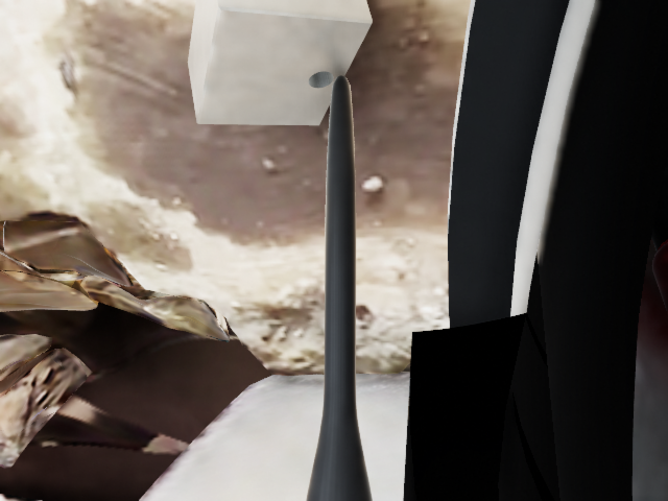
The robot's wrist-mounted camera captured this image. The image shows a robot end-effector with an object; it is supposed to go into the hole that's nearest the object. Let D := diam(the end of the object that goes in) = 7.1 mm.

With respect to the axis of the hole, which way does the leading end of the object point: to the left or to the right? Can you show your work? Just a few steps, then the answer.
Leading end at (341, 79)
50 mm back along its center line: (340, 218)
If it were straight, that would be at (380, 229)
The difference has a component of 35.4 px to the left
At about 3.77 px/mm, that's 35.4 / 3.77 = 9.4 mm
Its tail end leans asin(9.4 / 50) = 11° that way, so its leading end points to the right
So: Right
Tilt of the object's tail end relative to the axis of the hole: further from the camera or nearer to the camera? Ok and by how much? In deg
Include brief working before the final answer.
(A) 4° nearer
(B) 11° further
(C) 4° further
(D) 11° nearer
If it were straight, the object would be seen about 54° from end-on
It's seen about 43° from end-on
Its tail end leans 54 - 43 = 11° nearer to the camera, so its leading end points further from the camera
So: D
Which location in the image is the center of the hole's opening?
(321, 79)
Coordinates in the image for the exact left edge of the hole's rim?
(308, 83)
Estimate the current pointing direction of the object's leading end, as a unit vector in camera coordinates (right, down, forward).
[0.01, -0.87, 0.49]
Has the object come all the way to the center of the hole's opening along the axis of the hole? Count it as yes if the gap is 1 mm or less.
Yes
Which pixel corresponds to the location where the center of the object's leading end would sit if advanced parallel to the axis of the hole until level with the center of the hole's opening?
(340, 77)
